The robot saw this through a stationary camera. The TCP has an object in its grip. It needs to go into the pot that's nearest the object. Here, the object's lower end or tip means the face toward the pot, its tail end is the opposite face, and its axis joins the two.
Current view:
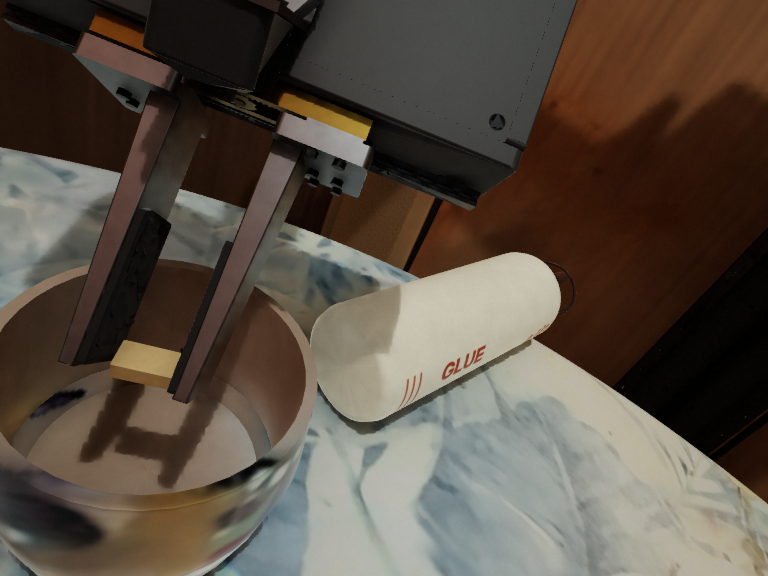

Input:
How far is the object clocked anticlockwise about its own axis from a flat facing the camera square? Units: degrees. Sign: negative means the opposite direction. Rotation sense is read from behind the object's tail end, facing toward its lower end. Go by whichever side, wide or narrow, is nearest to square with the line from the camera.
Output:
-15
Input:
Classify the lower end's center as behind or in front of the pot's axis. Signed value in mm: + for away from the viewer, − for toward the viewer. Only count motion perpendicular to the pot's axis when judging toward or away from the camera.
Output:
-6.5
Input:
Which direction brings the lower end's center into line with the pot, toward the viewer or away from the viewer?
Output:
away
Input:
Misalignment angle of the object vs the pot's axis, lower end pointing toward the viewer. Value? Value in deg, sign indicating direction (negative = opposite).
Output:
0
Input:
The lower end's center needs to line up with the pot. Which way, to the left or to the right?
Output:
right
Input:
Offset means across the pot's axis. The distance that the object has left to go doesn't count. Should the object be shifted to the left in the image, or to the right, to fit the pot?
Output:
It should be shifted to the right.
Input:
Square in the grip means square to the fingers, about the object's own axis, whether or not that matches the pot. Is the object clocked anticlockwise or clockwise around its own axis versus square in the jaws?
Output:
anticlockwise
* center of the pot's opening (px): (165, 358)
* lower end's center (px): (150, 371)
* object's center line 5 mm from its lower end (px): (151, 361)
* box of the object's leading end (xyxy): [108, 351, 188, 392]
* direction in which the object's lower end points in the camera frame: [-0.34, 0.74, 0.58]
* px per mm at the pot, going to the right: 3.4
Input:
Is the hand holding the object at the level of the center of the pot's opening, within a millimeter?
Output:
yes
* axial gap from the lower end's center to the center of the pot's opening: 0.7 mm
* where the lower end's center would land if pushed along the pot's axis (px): (150, 373)
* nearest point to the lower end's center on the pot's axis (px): (165, 356)
